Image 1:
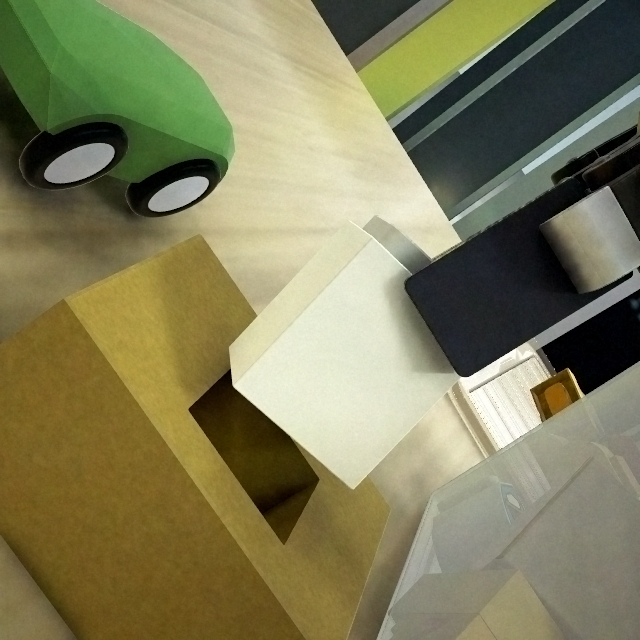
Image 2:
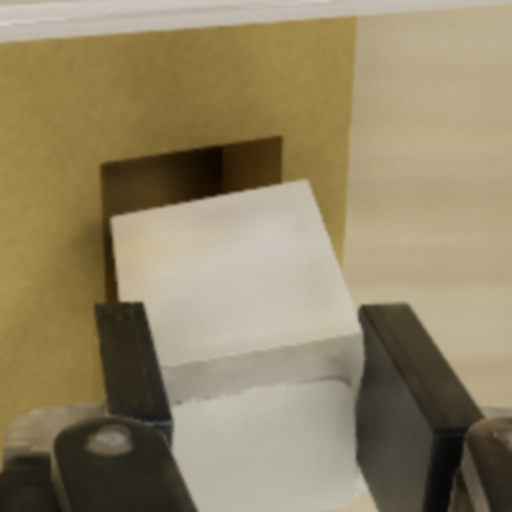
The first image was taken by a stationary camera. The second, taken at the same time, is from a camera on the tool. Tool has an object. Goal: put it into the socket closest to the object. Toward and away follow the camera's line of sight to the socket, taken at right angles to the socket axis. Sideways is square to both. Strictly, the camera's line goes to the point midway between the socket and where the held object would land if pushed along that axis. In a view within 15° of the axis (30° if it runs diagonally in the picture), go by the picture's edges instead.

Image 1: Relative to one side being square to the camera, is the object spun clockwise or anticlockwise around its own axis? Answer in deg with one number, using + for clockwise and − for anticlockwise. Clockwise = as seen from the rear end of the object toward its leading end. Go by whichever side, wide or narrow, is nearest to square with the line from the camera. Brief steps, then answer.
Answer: Across its leading end, its midline runs from [229, 365] to [341, 463]
Square to the camera, that would run from [231, 362] to [342, 468]
So it's rolled about 15° anticlockwise
=> -15

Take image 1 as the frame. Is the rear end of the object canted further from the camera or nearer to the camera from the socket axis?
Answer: further

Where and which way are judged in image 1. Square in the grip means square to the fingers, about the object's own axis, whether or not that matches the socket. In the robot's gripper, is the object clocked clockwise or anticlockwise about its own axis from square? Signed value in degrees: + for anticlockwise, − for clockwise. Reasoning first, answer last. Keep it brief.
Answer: Across its leading end, its midline runs from [229, 365] to [341, 463]
Square in the fingers, that would run from [230, 362] to [342, 467]
So it's rolled about 12° anticlockwise
=> 12

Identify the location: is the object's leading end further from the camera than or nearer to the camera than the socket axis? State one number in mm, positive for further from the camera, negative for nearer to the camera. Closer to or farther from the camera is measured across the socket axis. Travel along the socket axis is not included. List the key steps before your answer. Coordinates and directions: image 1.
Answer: Image 1: leading end at [286, 415], socket at [259, 447]
Image 2: leading end at [219, 274], socket at [193, 239]
Let g be the gap along the axis, d the offset away from image 1's camera, and s the offset downward in image 1
s ≈ -2.7 mm
In image 1 it looks 8.2 mm out along the axis: 0.91 g + 0.42 d = 8.2
In image 2 it looks 7.3 mm out along the axis: 0.52 g - 0.66 d - 0.54 s = 7.3
Solving: g = 9.6 mm, d = -1.3 mm
=> -1.3

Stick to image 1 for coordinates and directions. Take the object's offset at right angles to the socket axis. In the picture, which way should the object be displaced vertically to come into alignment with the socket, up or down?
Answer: Down

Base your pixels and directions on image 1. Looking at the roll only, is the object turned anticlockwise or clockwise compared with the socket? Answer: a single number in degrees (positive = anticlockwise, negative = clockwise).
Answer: 11

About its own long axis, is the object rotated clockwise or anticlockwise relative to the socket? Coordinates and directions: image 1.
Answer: anticlockwise

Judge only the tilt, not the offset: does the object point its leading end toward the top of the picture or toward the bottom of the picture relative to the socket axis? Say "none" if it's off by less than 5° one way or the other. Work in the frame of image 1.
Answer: down

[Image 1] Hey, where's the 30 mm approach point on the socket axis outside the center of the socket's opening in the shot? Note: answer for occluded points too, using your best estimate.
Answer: [375, 376]

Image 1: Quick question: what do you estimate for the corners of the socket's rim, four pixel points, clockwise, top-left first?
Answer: [187, 409], [237, 361], [319, 479], [284, 545]

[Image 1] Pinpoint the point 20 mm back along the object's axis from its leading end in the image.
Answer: [353, 345]

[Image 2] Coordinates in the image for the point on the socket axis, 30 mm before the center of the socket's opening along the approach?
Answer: [267, 309]

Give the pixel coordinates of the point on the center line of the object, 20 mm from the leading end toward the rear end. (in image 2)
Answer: [236, 351]

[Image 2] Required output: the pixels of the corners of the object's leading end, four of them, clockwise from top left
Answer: [109, 216], [307, 178], [320, 329], [141, 360]

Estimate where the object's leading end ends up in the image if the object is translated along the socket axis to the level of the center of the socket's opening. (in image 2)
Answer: [197, 254]

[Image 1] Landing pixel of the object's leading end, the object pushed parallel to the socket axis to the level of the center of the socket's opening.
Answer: [250, 437]

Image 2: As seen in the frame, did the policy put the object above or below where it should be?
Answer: Below

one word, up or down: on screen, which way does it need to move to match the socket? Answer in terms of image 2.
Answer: up
